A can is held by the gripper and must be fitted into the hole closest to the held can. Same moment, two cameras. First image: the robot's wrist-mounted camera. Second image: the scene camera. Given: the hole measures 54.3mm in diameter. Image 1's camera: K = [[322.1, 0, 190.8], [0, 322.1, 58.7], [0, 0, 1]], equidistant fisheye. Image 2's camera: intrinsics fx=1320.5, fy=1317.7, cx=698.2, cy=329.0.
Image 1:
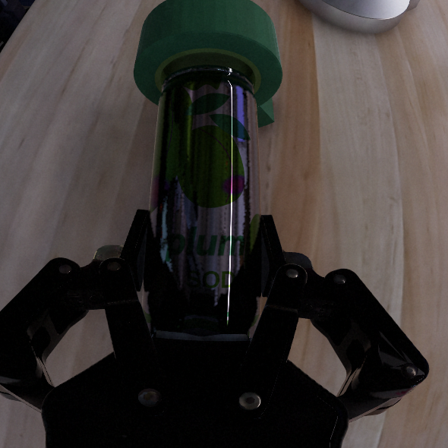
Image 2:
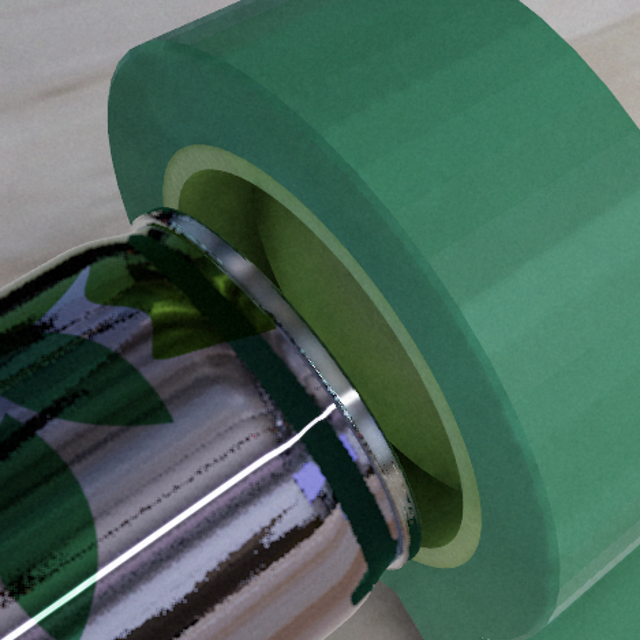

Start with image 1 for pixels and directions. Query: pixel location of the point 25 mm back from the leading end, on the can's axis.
(207, 131)

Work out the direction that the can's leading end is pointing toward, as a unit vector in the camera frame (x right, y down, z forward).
[0.04, -0.82, 0.57]

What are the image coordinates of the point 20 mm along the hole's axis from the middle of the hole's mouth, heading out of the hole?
(207, 113)

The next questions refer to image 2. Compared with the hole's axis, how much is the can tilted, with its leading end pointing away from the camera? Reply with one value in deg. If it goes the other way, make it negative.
-3

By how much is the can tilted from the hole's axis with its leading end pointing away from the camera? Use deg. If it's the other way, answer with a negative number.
-3

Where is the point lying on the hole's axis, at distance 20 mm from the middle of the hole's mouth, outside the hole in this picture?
(171, 460)

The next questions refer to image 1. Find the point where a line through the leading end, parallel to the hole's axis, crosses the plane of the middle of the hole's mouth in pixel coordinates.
(208, 82)

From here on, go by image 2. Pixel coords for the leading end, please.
(282, 389)

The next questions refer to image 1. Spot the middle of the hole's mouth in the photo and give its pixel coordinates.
(207, 83)

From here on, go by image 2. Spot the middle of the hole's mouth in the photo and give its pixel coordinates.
(314, 368)

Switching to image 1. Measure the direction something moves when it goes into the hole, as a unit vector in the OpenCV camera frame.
[0.05, -0.78, 0.63]

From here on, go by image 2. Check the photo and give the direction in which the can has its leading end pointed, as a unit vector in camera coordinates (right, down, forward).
[0.67, -0.55, 0.50]

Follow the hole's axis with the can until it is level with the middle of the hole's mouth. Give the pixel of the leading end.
(315, 368)

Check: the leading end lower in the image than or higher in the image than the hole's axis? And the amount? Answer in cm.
0.00 cm

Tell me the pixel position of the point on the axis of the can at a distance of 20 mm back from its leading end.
(137, 490)

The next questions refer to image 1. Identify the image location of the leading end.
(207, 89)
